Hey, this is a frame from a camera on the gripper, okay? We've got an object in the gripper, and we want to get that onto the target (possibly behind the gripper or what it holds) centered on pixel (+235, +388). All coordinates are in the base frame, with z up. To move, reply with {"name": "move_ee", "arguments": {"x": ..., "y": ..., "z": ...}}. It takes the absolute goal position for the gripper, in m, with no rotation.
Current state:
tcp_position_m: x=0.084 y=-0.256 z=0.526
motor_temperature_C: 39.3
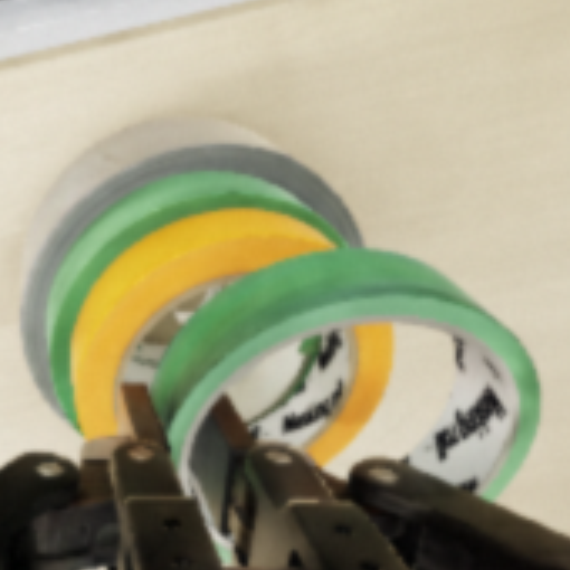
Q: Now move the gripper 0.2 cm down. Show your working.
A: Now at x=0.084 y=-0.256 z=0.526
Move by x=0.000 y=0.000 z=-0.002
x: 0.084 + 0.000 = 0.084
y: -0.256 + 0.000 = -0.256
z: 0.526 - 0.002 = 0.524
Answer: {"name": "move_ee", "arguments": {"x": 0.084, "y": -0.256, "z": 0.524}}
